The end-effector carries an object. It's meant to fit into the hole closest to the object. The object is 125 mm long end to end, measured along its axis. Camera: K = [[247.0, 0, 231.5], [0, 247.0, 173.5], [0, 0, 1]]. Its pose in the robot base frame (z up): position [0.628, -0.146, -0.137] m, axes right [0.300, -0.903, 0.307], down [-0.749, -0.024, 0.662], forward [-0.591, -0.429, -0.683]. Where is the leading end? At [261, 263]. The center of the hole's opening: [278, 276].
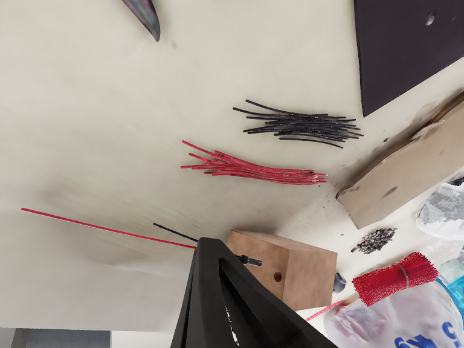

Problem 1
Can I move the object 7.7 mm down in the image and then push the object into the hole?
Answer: Not yet. Tilt the object's tail end 10° down in the image and 6° closer to the camera, pivoting on its leading end. Then make that move, and push it straight in.
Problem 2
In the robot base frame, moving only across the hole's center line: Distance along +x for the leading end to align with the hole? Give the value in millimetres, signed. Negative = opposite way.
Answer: -3.8
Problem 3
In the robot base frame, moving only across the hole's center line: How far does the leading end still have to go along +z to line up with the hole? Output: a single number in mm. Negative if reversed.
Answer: +6.6
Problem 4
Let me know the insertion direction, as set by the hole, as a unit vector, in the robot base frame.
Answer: [-0.26, -0.97, 0.00]
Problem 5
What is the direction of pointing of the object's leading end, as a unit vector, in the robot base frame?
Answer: [-0.26, -0.95, 0.19]
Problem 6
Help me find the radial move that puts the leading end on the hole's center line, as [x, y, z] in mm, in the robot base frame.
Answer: [-3.8, 1.0, 6.6]
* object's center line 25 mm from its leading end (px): [227, 255]
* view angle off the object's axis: 53°
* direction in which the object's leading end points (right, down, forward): [0.84, 0.34, 0.43]
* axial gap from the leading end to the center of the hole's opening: 14.8 mm
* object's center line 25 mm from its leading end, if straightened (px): [229, 263]
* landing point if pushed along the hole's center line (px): [277, 263]
